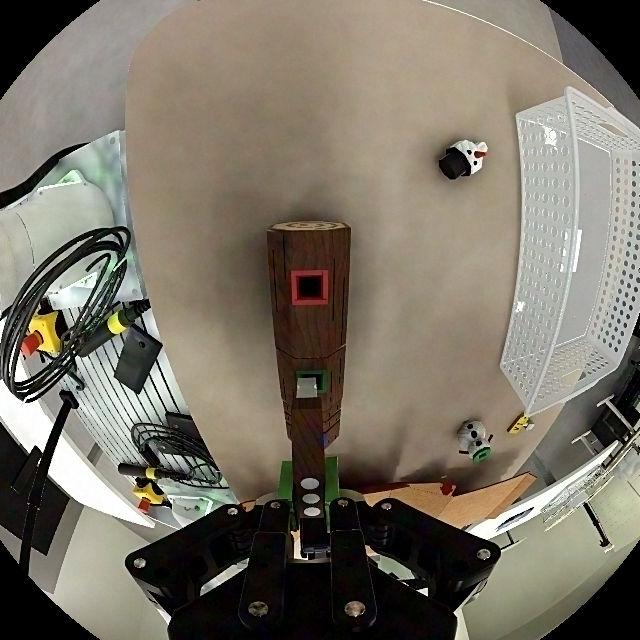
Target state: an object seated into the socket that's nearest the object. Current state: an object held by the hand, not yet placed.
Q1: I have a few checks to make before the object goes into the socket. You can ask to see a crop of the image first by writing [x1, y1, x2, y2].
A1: [260, 340, 360, 440]
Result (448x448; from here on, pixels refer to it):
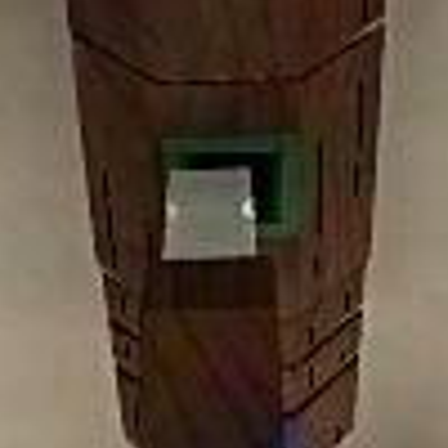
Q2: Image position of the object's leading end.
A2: (211, 193)
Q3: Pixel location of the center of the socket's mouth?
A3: (232, 189)
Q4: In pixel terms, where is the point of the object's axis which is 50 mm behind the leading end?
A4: (212, 392)
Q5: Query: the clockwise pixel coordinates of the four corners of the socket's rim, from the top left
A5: (185, 155), (277, 152), (277, 220), (189, 223)
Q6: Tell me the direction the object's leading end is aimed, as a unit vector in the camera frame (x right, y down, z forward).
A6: [-0.04, -0.24, 0.97]
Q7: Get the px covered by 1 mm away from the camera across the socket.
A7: 4.8
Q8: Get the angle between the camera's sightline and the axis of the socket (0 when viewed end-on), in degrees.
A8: 41°
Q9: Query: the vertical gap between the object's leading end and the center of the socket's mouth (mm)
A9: 5 mm
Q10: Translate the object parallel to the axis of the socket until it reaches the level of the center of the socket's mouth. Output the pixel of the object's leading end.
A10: (210, 172)
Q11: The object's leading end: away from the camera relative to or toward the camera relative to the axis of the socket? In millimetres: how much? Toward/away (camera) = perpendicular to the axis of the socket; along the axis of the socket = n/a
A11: toward, 4 mm
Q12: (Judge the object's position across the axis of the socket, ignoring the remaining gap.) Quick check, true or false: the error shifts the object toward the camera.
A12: True
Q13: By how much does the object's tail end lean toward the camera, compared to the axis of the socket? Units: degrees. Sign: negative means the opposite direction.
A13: 13
